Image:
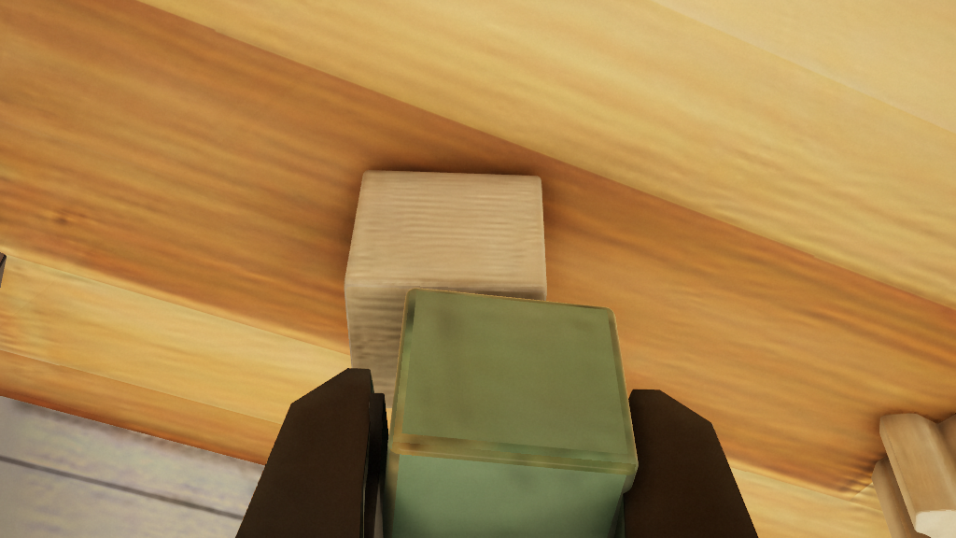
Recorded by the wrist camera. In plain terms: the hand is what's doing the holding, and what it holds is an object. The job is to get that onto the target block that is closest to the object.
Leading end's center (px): [498, 372]
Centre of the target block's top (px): [444, 355]
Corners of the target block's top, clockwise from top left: [341, 285], [548, 291], [534, 416], [353, 411]
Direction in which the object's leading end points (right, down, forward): [0.02, -0.61, 0.80]
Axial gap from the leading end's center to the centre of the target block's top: 8.7 mm
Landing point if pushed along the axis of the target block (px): [498, 328]
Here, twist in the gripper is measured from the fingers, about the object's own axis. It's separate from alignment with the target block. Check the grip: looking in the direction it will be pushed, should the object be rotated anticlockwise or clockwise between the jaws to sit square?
It should be rotated anticlockwise between the jaws.
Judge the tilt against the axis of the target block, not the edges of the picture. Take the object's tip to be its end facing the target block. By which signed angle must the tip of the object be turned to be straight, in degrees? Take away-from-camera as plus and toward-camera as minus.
-6°
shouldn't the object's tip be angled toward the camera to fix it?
yes
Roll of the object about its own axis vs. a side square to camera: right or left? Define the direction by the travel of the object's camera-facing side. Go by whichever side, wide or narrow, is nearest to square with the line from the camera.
Right
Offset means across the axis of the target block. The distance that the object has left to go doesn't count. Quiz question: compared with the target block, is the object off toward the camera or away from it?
Toward it
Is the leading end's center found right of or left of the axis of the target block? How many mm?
Right, 8.2 mm
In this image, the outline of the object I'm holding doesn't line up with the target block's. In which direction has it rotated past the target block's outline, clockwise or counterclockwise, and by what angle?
Clockwise, 5°.
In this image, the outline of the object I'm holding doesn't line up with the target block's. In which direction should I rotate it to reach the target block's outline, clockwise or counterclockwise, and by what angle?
Counterclockwise, 5°.
